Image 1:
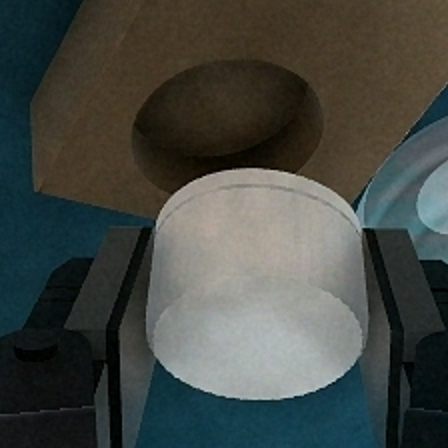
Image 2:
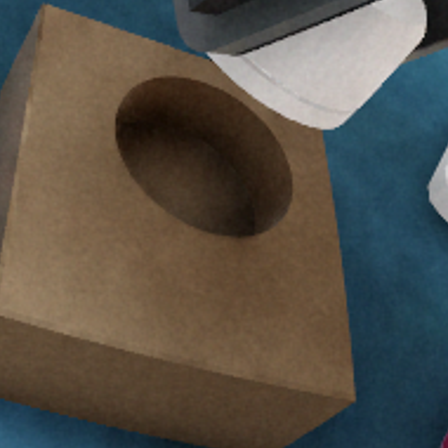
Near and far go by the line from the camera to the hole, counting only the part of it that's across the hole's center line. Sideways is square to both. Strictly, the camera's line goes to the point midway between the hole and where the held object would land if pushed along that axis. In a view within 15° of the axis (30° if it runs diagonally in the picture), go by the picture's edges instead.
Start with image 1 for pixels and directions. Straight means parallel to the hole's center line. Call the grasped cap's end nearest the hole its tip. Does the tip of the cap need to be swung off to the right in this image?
No.
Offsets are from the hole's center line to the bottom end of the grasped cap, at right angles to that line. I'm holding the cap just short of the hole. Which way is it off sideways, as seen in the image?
Right.
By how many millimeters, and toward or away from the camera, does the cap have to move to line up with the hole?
2.3 mm toward the camera.
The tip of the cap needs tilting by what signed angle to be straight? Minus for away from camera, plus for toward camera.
+2°
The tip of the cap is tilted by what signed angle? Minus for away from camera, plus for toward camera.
-2°
